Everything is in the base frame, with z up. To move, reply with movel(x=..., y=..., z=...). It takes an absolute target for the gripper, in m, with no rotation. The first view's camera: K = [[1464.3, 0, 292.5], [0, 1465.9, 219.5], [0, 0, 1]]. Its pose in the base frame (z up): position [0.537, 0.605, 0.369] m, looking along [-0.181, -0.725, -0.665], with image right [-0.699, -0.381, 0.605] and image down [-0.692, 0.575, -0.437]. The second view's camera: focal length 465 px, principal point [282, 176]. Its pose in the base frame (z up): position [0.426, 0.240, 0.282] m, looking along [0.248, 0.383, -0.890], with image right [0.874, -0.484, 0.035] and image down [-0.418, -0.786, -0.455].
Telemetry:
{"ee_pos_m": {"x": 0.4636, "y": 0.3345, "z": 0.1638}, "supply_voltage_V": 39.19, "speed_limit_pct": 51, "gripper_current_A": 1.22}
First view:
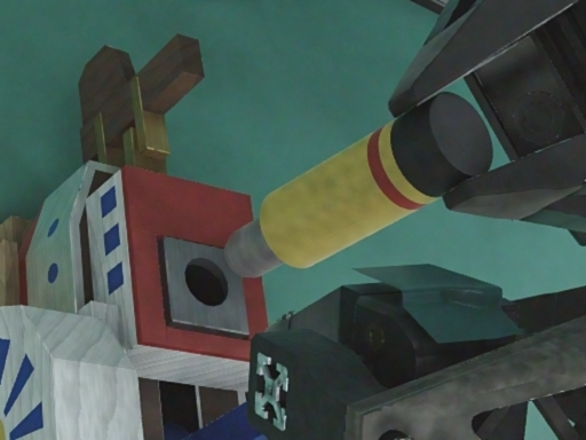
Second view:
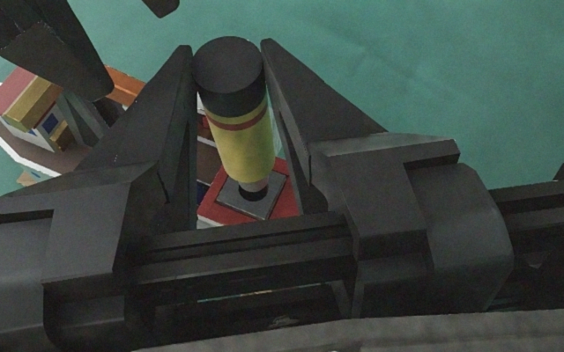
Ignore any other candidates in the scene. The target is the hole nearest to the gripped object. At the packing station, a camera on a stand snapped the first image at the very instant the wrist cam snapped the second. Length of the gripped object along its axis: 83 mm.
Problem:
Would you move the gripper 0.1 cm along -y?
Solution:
movel(x=0.4636, y=0.3335, z=0.1638)
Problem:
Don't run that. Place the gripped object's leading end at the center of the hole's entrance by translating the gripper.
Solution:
movel(x=0.4643, y=0.3372, z=0.1502)
